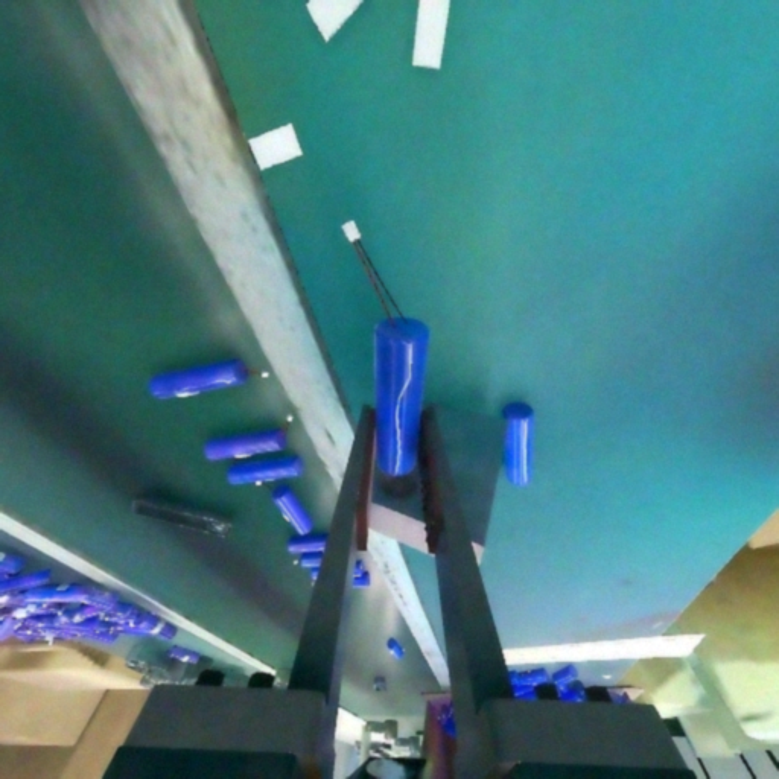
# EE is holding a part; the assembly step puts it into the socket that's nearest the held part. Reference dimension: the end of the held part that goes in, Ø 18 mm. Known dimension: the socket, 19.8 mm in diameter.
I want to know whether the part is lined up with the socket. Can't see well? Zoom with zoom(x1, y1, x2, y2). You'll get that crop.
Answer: zoom(290, 310, 490, 510)
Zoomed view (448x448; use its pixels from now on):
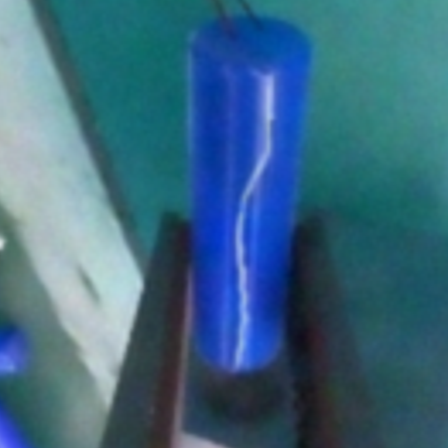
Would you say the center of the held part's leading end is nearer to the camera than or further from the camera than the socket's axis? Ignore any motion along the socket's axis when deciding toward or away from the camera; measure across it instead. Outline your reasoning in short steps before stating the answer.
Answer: Leading end at [237, 338], socket at [242, 381]
Gap along the axis ≈ 10.2 mm
Pushed straight in, it lands at [238, 370]
Its miss has a component of 11.5 px further from the camera
Scale that way ≈ 3.88 px/mm
Offset = 11.5 / 3.88 = 3.0 mm
Final answer: further
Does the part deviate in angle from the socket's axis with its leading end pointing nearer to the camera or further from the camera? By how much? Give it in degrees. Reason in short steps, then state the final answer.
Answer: If it were straight, the part would be seen about 40° from end-on
It's seen about 40° from end-on
Its tail end leans 40 - 40 = 0°
Final answer: 0°
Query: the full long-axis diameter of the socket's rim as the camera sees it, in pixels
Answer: 94 px
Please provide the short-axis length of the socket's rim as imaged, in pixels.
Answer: 78 px
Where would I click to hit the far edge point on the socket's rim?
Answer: [240, 344]
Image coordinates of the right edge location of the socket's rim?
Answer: [289, 379]
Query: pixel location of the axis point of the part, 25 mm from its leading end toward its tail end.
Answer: [240, 249]
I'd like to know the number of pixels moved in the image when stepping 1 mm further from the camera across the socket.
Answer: 3.9
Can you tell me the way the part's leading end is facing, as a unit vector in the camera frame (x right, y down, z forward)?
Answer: [-0.01, 0.80, 0.60]
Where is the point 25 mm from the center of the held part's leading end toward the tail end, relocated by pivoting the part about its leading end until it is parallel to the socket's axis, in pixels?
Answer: [232, 248]
